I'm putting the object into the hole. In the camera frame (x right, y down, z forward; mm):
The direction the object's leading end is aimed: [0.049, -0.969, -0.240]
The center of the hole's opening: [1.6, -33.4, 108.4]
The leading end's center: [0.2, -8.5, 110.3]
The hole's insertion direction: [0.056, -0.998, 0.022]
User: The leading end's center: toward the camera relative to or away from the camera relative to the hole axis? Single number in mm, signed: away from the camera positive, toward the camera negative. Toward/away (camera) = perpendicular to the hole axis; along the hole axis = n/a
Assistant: 2.4

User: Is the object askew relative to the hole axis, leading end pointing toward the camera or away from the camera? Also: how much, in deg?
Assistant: toward, 15.2 degrees

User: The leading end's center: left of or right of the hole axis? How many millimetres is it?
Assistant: 0.0 mm

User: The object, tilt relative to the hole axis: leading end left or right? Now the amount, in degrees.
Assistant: left, 0.3 degrees
